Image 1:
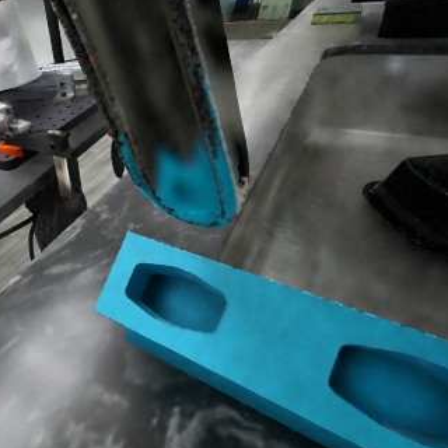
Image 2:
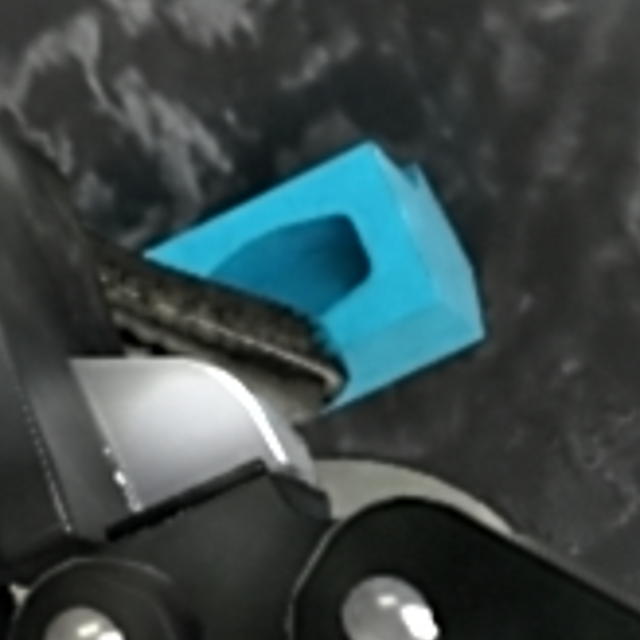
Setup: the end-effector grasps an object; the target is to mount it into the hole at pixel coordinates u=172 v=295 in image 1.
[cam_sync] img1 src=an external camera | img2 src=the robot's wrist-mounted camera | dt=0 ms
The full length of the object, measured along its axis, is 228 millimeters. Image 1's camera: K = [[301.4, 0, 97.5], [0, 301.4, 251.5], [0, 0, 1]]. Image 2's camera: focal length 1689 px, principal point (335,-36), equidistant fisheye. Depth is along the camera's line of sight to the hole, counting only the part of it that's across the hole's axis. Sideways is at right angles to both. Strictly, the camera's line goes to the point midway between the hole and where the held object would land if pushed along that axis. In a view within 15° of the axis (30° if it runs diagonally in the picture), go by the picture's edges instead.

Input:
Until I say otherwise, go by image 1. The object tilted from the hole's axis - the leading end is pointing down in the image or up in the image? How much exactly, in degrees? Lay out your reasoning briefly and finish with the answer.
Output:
Leading end at (197,212)
30 mm back along its center line: (177,149)
If it were straight, that would be at (175,140)
The difference has a component of 9.0 px down in the image
At about 5.79 px/mm, that's 9.0 / 5.79 = 1.6 mm
Its tail end leans asin(1.6 / 30) = 3° that way, so its leading end points up in the image
=> 3° up
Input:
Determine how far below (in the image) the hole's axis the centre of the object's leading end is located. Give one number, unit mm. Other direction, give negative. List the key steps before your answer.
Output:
Leading end at (197,212), hole at (172,295)
Gap along the axis ≈ 12.2 mm
Pushed straight in, it lands at (202,228)
Its miss has a component of 64.5 px up in the image
Scale that way ≈ 3.57 px/mm
Offset = 64.5 / 3.57 = 18.1 mm
=> -18.1
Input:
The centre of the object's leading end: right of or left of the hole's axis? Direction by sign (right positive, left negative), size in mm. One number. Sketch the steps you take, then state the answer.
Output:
Leading end at (197,212), hole at (172,295)
Gap along the axis ≈ 12.2 mm
Pushed straight in, it lands at (202,228)
Its miss has a component of 35.0 px right
Scale that way ≈ 3.79 px/mm
Offset = 35.0 / 3.79 = 9.2 mm
=> 9.2
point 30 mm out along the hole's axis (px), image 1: (142,276)
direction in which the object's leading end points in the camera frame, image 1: [0.40, 0.19, 0.90]
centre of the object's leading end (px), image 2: (303,396)
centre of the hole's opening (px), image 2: (280,281)
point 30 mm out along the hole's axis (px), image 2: (205,232)
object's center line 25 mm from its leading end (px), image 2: (230,360)
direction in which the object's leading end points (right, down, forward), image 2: [0.33, 0.40, 0.86]
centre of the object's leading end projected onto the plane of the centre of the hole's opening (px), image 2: (330,409)
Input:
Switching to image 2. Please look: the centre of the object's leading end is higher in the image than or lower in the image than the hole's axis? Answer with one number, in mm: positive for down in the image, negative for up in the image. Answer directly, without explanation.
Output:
12.4
